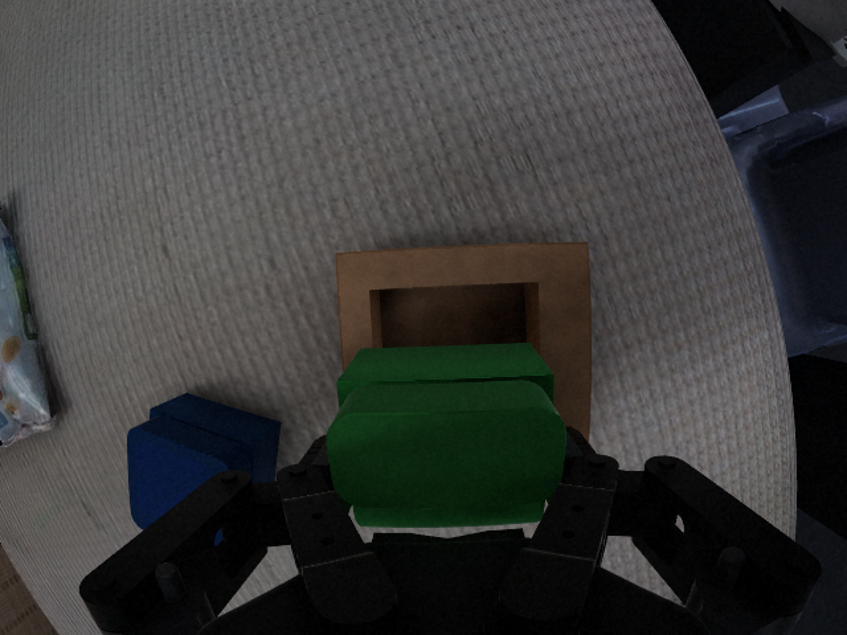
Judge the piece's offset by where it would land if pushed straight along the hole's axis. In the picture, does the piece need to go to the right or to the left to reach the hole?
It needs to go to the right.

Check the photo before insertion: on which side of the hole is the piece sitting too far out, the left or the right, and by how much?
The left, 4 mm

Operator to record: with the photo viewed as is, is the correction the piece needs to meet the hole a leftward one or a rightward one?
Rightward

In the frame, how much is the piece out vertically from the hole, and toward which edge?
20 mm, toward the bottom edge

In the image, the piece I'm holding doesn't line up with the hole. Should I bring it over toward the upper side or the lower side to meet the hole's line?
upper

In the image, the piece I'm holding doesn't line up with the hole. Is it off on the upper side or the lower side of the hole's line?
lower

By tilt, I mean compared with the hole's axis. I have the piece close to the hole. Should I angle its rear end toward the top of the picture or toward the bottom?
Top

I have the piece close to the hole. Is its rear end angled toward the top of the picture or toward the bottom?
Bottom
